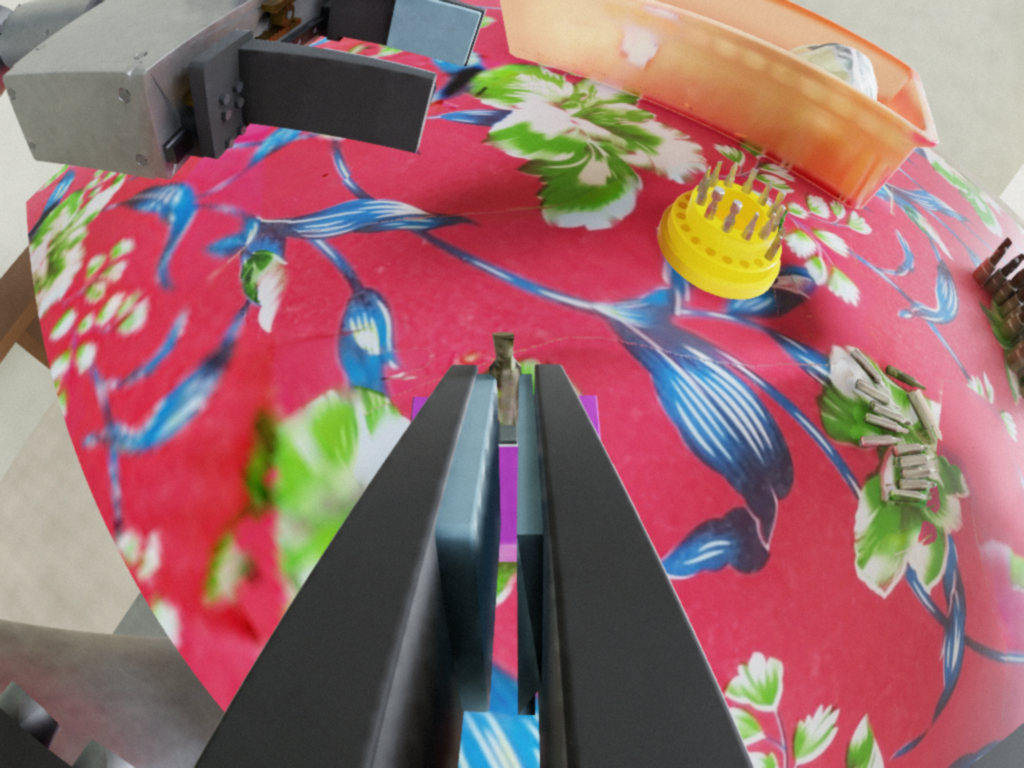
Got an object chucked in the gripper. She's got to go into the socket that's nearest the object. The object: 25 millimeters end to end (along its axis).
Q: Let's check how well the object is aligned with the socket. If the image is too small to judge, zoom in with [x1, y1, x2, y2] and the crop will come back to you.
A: [410, 310, 610, 510]
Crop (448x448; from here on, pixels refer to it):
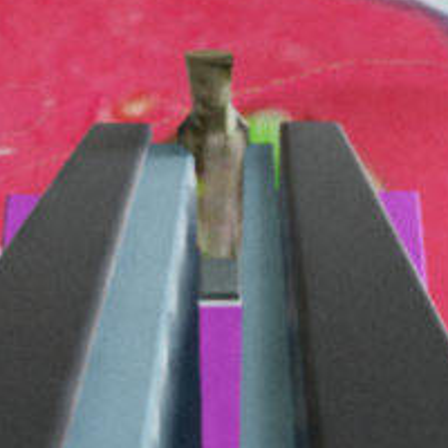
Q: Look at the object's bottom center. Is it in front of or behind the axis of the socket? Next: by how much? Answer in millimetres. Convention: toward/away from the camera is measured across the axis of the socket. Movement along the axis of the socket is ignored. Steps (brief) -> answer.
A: Bottom at (220, 238), socket at (218, 269)
Gap along the axis ≈ 17.3 mm
Pushed straight in, it lands at (222, 310)
Its miss has a component of 41.2 px toward the viewer
Scale that way ≈ 9.79 px/mm
Offset = 41.2 / 9.79 = 4.2 mm
Answer: In front, 4.2 mm
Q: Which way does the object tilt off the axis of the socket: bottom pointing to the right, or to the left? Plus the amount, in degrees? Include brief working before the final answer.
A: Bottom at (220, 238)
20 mm back along its center line: (211, 100)
If it were straight, that would be at (215, 108)
The difference has a component of 4.1 px to the left
At about 16.16 px/mm, that's 4.1 / 16.16 = 0.3 mm
Its upper end leans asin(0.3 / 20) = 1° that way, so its bottom points to the right
Answer: Right, 1°
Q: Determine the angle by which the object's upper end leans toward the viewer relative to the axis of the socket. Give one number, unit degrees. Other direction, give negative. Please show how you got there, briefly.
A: If it were straight, the object would be seen about 24° from end-on
It's seen about 25° from end-on
Its upper end leans 25 - 24 = 1° away from the viewer, so its bottom points toward the viewer
Answer: -1
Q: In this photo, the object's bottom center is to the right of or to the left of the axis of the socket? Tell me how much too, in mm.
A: Right, 0.2 mm
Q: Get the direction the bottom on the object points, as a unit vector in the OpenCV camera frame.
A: [0.02, 0.49, 0.87]
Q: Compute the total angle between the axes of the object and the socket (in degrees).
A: 2°
